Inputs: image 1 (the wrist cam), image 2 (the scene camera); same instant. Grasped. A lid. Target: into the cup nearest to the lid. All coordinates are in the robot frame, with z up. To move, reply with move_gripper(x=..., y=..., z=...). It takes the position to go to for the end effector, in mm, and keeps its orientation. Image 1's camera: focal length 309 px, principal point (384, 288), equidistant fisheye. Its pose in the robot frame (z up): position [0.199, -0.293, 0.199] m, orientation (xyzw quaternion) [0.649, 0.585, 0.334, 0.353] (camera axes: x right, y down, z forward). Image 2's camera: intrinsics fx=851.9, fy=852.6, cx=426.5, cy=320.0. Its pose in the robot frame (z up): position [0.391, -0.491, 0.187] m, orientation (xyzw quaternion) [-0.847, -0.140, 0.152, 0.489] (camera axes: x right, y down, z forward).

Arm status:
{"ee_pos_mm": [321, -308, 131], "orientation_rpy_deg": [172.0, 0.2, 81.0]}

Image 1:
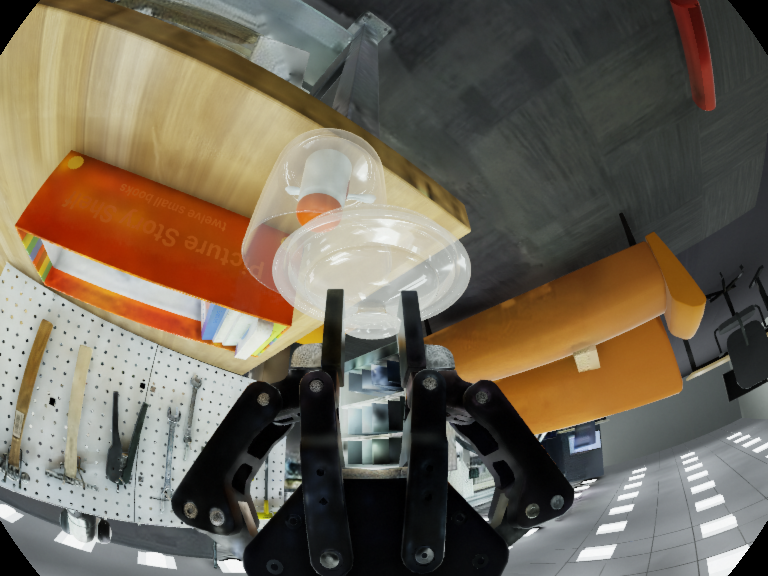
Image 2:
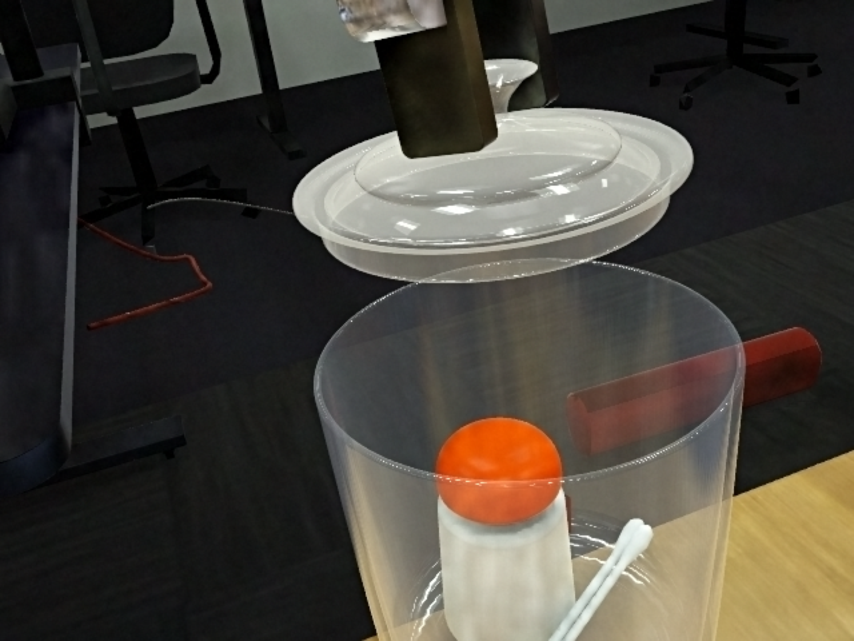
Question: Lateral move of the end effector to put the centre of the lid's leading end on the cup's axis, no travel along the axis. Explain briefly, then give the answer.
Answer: Now at [321, -308, 131]
Move by [17, -35, 0]
x: 321 + 17 = 338
y: -308 - 35 = -343
z: 131 + 0 = 131
Final answer: move_gripper(x=338, y=-343, z=131)

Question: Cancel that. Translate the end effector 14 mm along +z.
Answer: move_gripper(x=321, y=-308, z=145)
